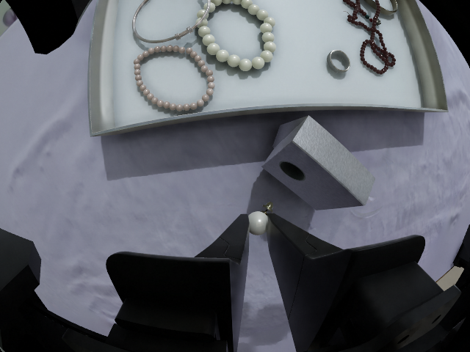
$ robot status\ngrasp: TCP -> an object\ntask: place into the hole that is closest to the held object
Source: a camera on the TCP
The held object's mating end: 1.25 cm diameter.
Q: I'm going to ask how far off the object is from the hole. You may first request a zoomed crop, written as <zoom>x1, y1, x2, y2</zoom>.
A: <zoom>220, 150, 330, 260</zoom>
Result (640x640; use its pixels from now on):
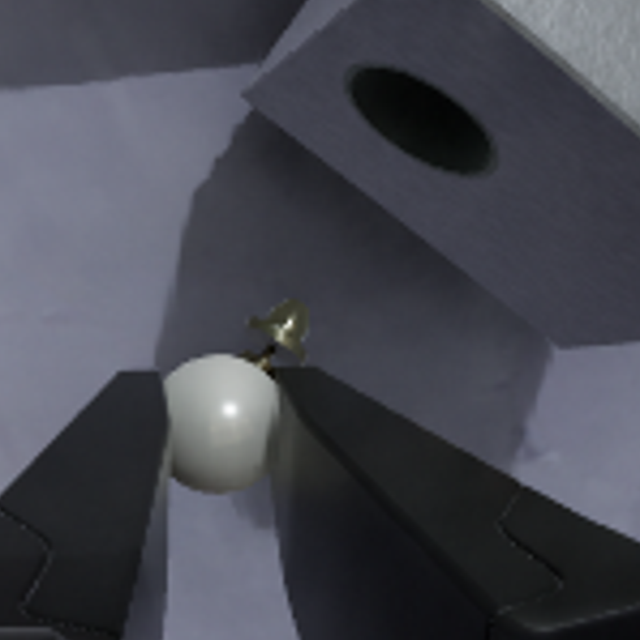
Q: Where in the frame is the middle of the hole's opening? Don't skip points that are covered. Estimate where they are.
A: (419, 122)
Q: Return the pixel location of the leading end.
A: (301, 303)
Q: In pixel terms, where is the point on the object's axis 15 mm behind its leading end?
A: (212, 433)
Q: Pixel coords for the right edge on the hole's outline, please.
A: (488, 166)
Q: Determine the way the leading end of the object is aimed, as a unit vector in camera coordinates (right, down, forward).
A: [0.58, -0.77, 0.26]
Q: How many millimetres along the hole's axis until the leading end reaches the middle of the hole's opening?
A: 23.8 mm
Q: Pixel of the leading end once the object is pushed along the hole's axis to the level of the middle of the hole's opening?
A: (425, 112)
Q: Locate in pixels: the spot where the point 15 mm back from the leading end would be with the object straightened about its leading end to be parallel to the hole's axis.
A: (212, 433)
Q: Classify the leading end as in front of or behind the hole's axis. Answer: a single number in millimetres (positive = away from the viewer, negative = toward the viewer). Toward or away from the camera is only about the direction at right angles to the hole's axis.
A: -2.7
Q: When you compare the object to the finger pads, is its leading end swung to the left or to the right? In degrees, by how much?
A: right, 36 degrees
